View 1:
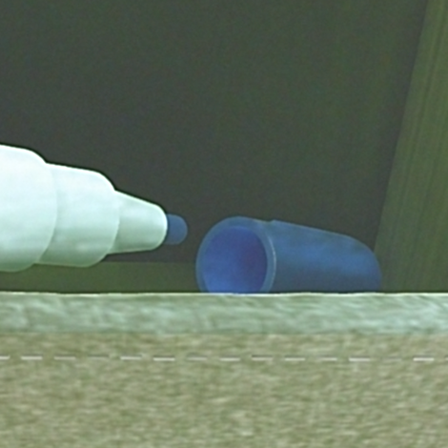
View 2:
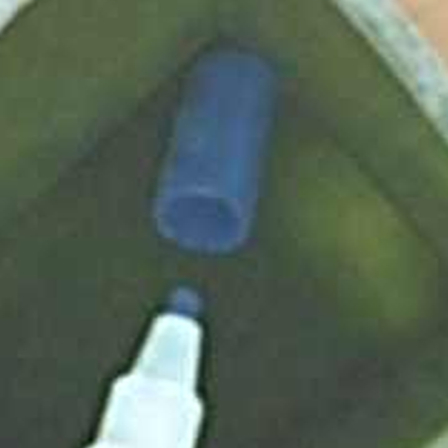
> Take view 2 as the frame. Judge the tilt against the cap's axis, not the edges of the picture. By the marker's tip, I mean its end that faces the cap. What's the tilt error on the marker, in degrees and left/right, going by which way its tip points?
2° right
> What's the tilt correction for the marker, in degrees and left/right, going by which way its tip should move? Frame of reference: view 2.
2° left
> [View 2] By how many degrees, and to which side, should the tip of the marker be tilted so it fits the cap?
2° to the left
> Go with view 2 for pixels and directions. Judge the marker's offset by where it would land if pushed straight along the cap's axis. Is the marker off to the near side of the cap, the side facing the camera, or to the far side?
near
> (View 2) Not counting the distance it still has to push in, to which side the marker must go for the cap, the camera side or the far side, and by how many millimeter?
To the far side, 5.3 mm.
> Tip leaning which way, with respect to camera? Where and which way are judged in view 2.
Toward the camera.
